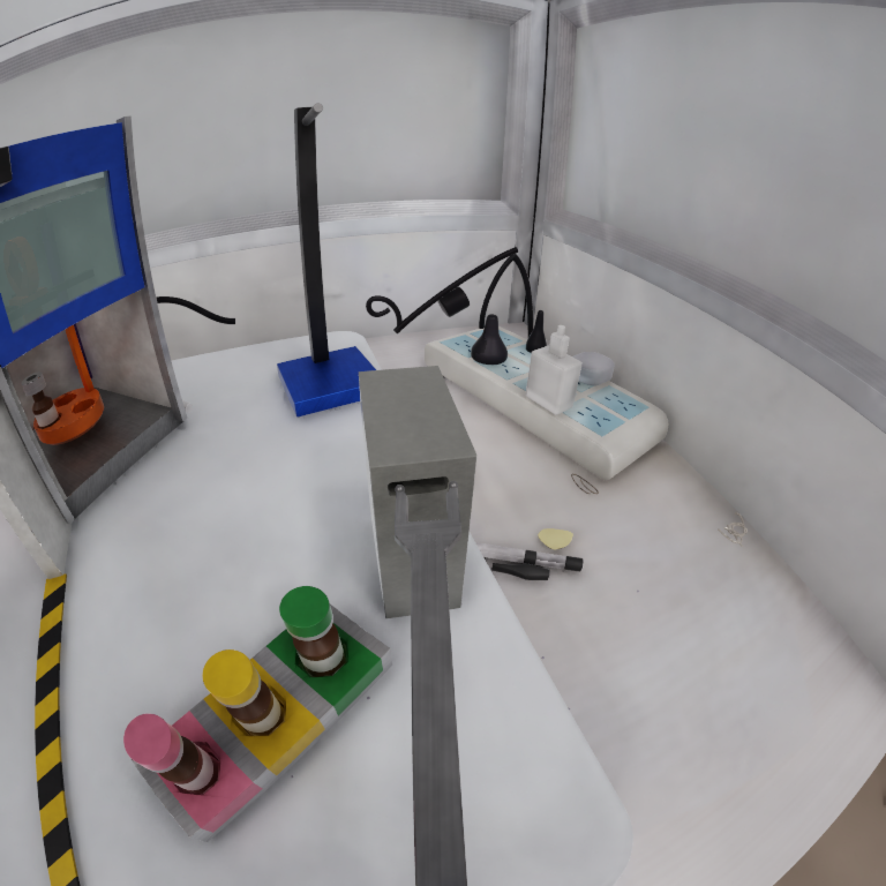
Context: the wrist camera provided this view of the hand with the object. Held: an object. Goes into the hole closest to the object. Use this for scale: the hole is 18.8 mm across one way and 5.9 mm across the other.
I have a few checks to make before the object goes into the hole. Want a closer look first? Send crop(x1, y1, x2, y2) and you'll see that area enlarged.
crop(290, 400, 600, 710)
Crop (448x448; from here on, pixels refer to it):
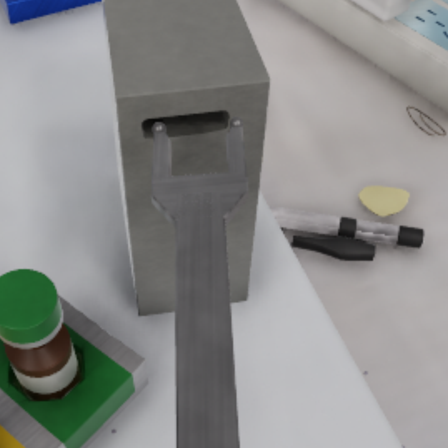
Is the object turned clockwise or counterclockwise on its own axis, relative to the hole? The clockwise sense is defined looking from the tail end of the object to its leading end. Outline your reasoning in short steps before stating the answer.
Across its leading end, its midline runs from (153, 125) to (242, 119)
Matched to the hole, that would run from (152, 122) to (242, 122)
So it's rolled about 5° counterclockwise
Answer: Counterclockwise
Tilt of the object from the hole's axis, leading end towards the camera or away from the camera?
Away
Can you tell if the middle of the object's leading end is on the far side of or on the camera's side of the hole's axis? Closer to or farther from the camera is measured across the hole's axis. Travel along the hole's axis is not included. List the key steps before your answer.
Leading end at (197, 122), hole at (185, 125)
Gap along the axis ≈ 11.4 mm
Pushed straight in, it lands at (187, 85)
Its miss has a component of 38.2 px towards the camera
Scale that way ≈ 3.67 px/mm
Offset = 38.2 / 3.67 = 10.4 mm
Answer: Camera's side
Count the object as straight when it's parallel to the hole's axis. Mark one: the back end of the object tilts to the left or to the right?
left
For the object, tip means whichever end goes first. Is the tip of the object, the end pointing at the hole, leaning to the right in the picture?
Yes
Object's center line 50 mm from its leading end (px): (205, 366)
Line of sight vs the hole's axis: 43°
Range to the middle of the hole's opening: 14.0 cm
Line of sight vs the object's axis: 42°
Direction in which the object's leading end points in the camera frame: [-0.04, -0.60, 0.80]
